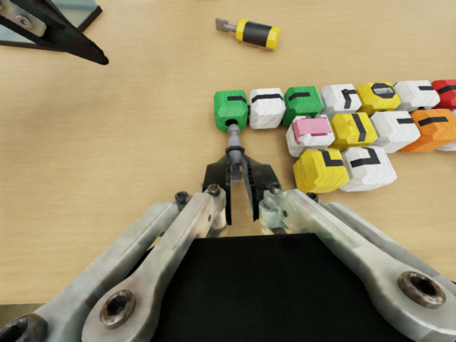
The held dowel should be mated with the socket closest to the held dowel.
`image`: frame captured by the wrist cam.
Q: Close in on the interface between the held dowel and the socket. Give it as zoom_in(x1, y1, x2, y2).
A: zoom_in(180, 90, 280, 190)
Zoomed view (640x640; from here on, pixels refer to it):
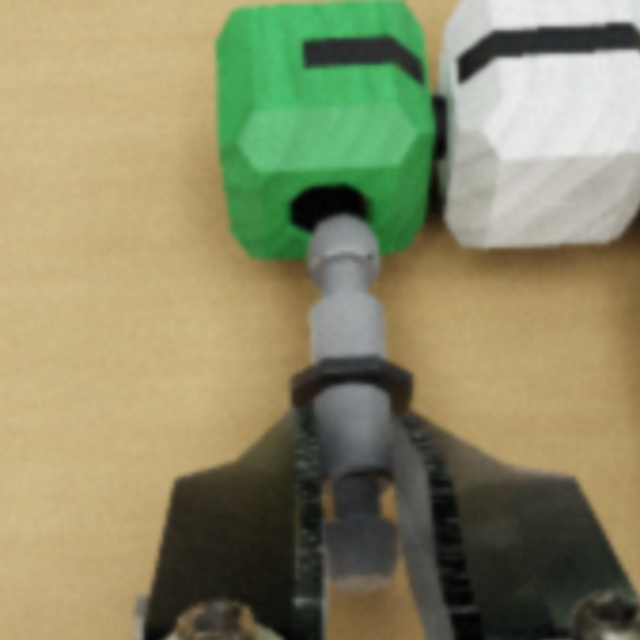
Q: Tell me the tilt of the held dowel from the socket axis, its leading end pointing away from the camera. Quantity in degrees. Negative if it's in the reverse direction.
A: 1
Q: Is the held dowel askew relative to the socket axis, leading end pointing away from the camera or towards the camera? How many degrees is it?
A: 1° away
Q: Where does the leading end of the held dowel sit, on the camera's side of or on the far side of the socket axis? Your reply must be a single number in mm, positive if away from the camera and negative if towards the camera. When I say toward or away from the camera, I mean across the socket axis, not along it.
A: 2.3
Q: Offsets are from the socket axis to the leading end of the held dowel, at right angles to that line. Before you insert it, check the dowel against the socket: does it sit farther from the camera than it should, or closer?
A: Farther
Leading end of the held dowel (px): [341, 231]
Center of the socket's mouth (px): [328, 213]
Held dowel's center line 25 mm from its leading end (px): [350, 388]
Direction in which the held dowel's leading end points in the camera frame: [-0.03, -0.93, 0.38]
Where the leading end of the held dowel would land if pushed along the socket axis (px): [341, 223]
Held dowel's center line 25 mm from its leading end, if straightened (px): [352, 389]
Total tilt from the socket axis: 1°
